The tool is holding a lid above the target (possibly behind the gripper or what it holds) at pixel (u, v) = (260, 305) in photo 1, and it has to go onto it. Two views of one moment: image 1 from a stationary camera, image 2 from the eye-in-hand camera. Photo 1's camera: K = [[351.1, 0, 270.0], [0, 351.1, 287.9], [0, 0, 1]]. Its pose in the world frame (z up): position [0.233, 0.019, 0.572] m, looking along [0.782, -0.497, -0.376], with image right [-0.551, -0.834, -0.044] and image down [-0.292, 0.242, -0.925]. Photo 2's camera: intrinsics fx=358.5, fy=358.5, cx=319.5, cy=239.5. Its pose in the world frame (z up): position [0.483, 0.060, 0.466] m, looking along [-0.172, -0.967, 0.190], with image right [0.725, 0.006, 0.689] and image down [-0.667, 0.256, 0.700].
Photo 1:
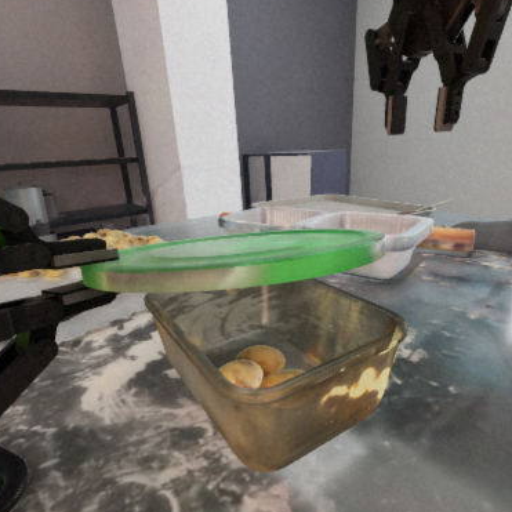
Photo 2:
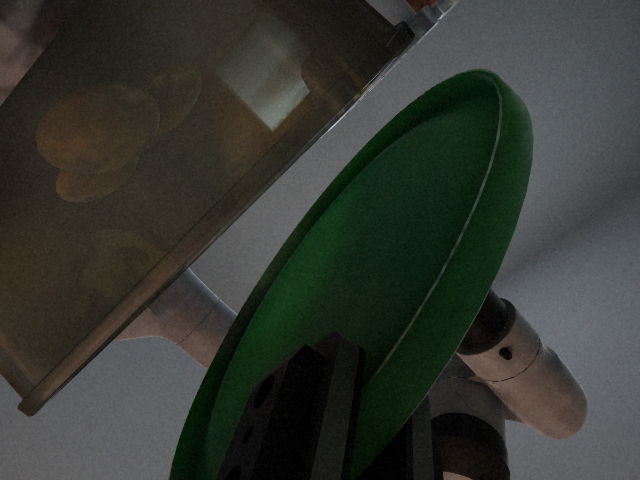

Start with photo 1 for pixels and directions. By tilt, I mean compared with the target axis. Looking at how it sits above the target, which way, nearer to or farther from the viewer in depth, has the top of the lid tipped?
Away from the viewer
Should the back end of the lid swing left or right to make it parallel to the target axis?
Right
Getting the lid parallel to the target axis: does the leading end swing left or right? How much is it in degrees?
Left, 1.6°
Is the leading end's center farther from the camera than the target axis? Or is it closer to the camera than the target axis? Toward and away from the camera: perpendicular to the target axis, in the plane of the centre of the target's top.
Farther
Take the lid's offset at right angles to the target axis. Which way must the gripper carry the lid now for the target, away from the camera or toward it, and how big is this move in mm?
Toward the camera, 3.7 mm.
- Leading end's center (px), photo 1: (239, 258)
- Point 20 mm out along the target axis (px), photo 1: (259, 279)
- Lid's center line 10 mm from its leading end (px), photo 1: (237, 243)
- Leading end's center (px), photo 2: (307, 263)
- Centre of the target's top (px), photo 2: (238, 216)
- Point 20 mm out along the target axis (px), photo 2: (269, 247)
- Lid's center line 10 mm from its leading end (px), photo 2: (325, 276)
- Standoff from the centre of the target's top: 35.8 mm
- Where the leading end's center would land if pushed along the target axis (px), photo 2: (248, 205)
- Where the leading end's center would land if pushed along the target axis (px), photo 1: (242, 304)
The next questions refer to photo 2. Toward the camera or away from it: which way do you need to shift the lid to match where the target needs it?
Away
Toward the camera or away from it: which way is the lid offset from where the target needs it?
Toward
